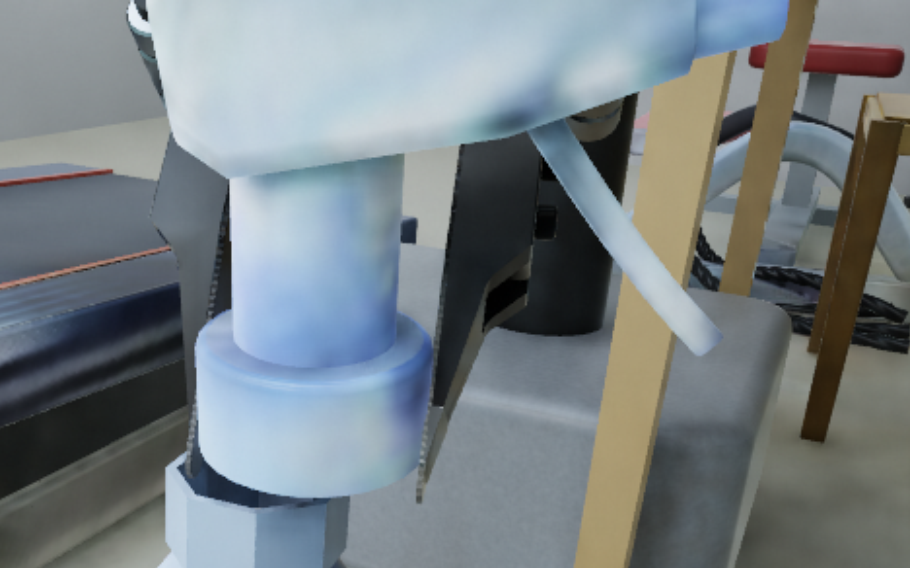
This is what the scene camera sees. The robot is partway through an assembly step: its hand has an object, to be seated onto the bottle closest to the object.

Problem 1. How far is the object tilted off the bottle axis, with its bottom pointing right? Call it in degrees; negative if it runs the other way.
2.1

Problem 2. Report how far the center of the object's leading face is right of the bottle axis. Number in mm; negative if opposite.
7.6

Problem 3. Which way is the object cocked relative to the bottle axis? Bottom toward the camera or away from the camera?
Away

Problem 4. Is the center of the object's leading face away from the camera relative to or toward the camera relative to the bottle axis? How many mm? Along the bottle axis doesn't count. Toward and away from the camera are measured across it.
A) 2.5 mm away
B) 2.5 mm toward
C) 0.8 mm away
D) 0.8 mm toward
B

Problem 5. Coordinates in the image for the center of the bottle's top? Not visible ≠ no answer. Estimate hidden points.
(258, 471)

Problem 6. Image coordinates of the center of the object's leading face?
(312, 438)

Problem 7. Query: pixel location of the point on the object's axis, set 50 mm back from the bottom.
(317, 76)

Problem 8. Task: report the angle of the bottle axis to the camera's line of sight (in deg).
64.7°

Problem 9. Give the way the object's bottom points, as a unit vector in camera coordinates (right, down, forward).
[-0.01, 0.90, 0.43]

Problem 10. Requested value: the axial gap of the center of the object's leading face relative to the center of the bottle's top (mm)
6.7 mm

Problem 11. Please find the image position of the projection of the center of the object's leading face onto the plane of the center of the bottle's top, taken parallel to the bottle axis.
(310, 480)

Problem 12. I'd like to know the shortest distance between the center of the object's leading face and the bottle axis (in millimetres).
8.0 mm
